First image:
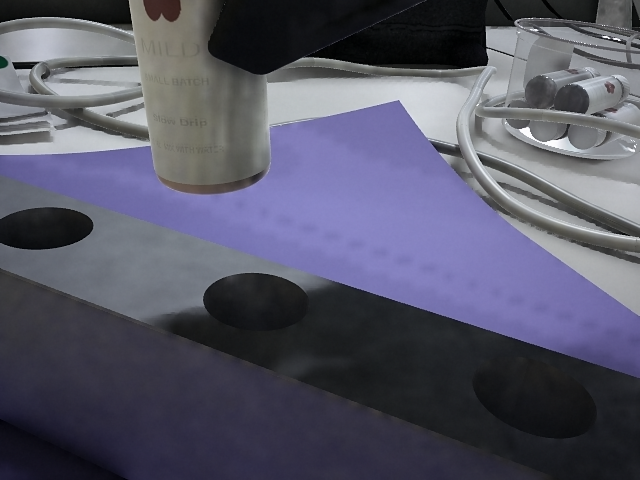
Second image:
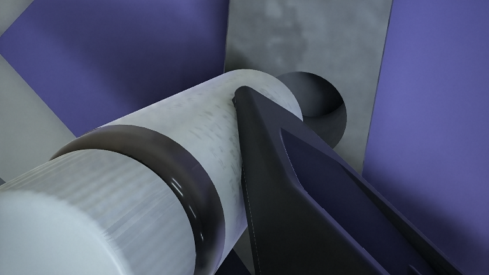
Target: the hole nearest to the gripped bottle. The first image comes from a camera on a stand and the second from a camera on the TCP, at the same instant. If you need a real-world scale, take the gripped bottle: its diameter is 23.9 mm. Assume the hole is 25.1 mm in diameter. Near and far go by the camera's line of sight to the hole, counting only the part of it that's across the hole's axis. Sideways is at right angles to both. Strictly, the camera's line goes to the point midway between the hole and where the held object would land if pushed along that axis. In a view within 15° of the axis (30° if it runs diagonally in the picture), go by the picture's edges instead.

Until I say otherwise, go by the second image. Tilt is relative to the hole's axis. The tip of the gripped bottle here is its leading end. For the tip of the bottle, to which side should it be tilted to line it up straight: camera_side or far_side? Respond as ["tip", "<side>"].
["tip", "camera_side"]
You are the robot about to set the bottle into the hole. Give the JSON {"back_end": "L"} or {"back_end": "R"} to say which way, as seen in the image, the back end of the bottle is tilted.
{"back_end": "L"}
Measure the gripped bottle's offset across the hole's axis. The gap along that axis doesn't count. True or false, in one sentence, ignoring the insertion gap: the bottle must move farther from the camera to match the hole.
True, it must move farther from the camera.
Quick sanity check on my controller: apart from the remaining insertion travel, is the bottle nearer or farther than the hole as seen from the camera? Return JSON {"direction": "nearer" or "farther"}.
{"direction": "nearer"}
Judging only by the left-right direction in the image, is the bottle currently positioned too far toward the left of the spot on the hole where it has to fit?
Yes
